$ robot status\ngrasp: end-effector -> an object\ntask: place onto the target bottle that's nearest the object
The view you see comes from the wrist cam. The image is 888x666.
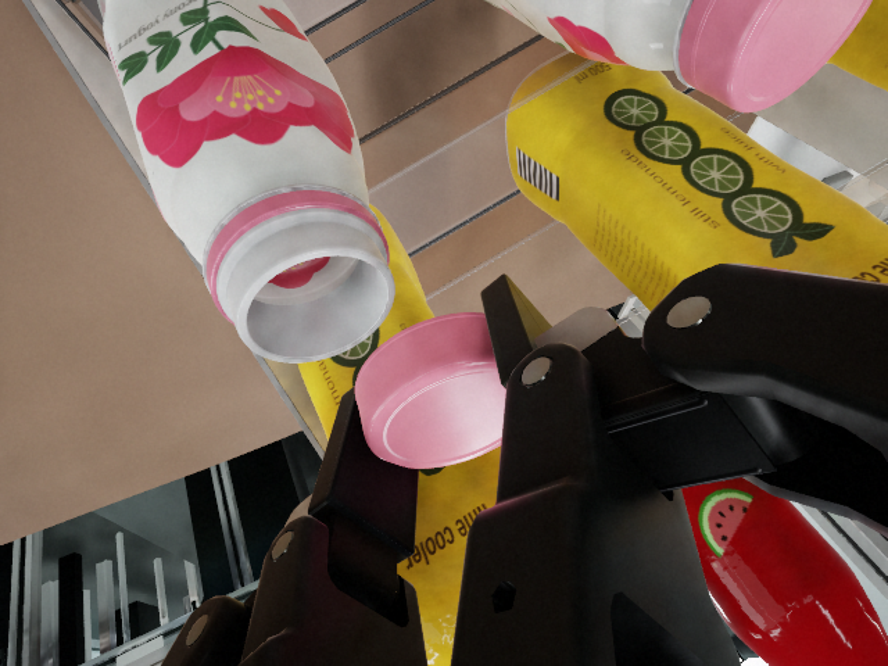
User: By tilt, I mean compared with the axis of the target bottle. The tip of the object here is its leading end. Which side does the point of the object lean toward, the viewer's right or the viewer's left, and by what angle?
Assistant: The viewer's right, 8.8°
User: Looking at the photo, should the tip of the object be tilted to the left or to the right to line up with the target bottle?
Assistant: To the left.
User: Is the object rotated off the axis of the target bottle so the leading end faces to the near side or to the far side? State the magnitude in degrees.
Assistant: 7.3° to the far side
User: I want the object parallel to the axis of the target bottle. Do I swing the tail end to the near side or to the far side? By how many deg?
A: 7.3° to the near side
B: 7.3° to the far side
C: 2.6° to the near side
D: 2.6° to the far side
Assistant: B
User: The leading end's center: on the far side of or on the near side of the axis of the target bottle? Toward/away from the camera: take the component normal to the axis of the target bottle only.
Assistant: Far side
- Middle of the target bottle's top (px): [322, 312]
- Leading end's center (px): [444, 376]
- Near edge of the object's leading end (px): [425, 319]
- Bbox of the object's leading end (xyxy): [354, 311, 527, 427]
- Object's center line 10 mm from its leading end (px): [457, 413]
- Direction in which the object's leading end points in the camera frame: [-0.28, -0.71, 0.65]
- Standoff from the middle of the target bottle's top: 19.7 mm
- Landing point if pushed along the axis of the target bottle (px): [409, 315]
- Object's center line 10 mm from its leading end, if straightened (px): [464, 412]
